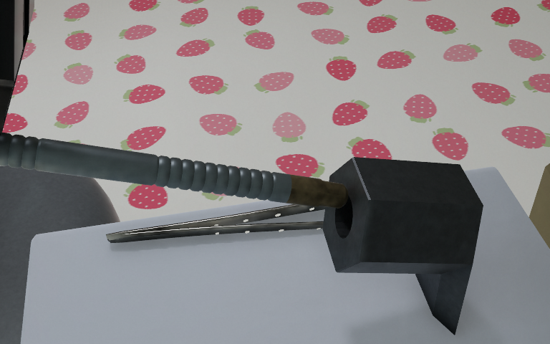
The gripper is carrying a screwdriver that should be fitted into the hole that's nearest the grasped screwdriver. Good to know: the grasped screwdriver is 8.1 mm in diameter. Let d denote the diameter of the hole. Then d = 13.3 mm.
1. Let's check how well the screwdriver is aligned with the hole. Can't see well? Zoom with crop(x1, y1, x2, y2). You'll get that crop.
crop(240, 120, 380, 260)
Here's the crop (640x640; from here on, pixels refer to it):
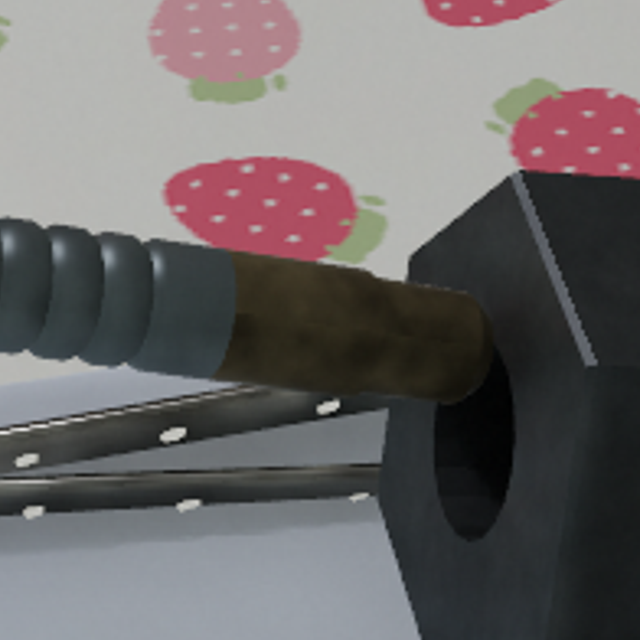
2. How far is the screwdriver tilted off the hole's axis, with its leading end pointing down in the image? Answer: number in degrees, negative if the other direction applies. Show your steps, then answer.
Leading end at [476, 350]
20 mm back along its center line: [181, 309]
If it were straight, that would be at [175, 335]
The difference has a component of 25.7 px up in the image
At about 16.29 px/mm, that's 25.7 / 16.29 = 1.6 mm
Its tail end leans asin(1.6 / 20) = 5° that way, so its leading end points down in the image
=> 5
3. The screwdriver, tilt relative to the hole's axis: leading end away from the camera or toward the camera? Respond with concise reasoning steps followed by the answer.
If it were straight, the screwdriver would be seen about 67° from end-on
It's seen about 65° from end-on
Its tail end leans 67 - 65 = 2° toward the camera, so its leading end points away from the camera
=> Away
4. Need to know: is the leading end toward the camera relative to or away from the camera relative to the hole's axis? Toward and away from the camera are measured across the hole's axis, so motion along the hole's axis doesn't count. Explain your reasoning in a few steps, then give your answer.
Leading end at [476, 350], hole at [472, 437]
Gap along the axis ≈ 1.4 mm
Pushed straight in, it lands at [496, 351]
Its miss has a component of 20.6 px toward the camera
Scale that way ≈ 6.17 px/mm
Offset = 20.6 / 6.17 = 3.3 mm
=> Toward
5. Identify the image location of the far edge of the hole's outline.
[433, 434]
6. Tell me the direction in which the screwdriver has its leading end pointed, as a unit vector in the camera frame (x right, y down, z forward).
[0.94, 0.14, 0.32]
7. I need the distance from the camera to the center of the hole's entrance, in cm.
19.5 cm
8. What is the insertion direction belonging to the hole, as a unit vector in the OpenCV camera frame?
[0.96, 0.06, 0.29]
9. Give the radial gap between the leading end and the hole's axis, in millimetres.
6.5
